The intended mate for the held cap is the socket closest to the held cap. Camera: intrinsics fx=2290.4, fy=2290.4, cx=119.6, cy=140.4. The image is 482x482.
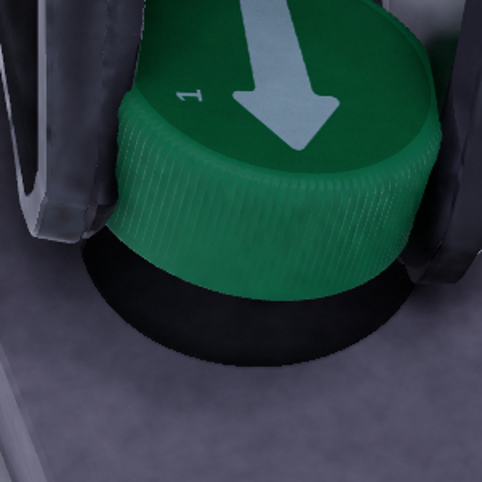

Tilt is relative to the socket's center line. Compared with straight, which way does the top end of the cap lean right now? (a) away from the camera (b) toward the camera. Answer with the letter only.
a

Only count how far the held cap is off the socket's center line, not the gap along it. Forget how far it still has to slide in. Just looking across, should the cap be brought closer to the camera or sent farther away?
farther away

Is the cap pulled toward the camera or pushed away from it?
pulled

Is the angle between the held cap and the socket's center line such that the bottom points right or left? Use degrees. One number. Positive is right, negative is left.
-10

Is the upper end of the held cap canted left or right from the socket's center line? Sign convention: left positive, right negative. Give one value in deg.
-10

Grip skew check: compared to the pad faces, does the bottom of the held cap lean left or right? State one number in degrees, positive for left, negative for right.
-1
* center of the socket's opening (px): [252, 223]
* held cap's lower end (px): [246, 175]
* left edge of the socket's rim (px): [78, 214]
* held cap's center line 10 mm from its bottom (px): [271, 88]
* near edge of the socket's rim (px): [245, 366]
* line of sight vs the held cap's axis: 49 degrees
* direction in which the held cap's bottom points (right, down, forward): [-0.17, 0.73, 0.66]
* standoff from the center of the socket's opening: 10.1 mm
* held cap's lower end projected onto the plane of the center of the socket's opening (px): [243, 247]
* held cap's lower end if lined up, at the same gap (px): [256, 150]
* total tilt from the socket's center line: 13 degrees
